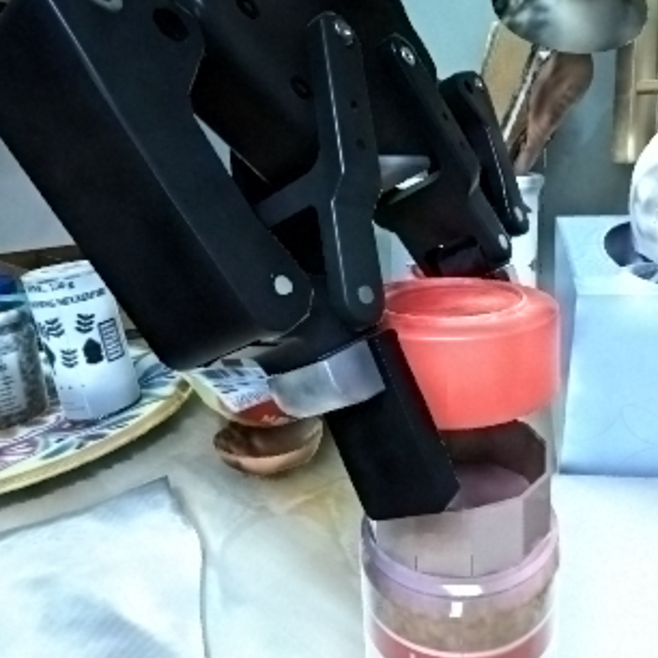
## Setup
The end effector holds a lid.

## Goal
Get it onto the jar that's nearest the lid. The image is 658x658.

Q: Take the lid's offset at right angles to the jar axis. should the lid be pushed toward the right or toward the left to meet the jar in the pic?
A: toward the right
